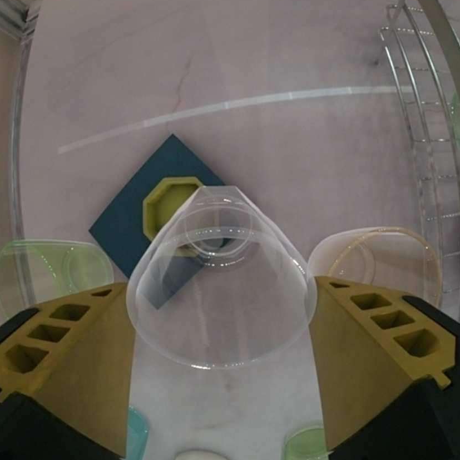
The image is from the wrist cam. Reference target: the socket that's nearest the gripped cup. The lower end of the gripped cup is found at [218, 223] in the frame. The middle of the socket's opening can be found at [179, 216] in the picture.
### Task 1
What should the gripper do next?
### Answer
Tilt the gripped cup's back end 8° left and 22° toward the top of the picture, pivoting on its leading end. Shift the gripped cup 30.9 mm left and 3.3 mm toward the top of the picture. Then push it straight in.
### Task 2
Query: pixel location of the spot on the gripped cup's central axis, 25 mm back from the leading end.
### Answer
[219, 245]
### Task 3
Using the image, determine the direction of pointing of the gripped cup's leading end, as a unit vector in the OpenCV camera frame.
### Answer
[-0.03, -0.39, 0.92]
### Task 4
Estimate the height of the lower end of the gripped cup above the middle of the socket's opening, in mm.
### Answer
28.5 mm
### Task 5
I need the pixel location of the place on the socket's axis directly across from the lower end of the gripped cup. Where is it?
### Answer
[165, 217]
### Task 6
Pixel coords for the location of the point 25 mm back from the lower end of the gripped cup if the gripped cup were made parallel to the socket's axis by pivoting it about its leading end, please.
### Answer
[210, 225]
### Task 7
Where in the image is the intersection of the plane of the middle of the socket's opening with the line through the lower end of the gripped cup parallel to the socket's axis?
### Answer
[224, 221]
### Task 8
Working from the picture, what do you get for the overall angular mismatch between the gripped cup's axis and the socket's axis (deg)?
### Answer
24°
